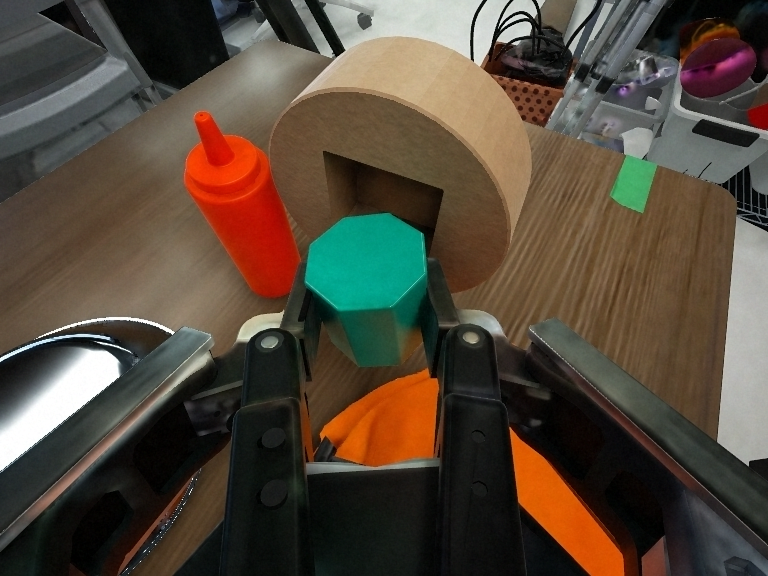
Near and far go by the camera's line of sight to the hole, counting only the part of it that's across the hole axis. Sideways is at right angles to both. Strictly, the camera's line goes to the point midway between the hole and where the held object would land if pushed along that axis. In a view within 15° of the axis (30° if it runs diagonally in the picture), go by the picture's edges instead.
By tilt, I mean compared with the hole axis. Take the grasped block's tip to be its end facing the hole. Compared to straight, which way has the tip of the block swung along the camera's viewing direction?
Away from the camera

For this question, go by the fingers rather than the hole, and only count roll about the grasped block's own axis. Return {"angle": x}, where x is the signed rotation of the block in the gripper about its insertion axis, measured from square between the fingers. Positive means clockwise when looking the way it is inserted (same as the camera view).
{"angle": -6.7}

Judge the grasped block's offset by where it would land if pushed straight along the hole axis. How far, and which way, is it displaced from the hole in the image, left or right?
4.6 mm right

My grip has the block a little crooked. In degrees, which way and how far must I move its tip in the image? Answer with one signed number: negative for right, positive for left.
-23.2°

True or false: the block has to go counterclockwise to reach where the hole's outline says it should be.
False.

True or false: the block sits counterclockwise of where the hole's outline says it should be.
True.

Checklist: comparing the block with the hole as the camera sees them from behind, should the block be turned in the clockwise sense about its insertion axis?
Yes

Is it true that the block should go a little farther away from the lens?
No
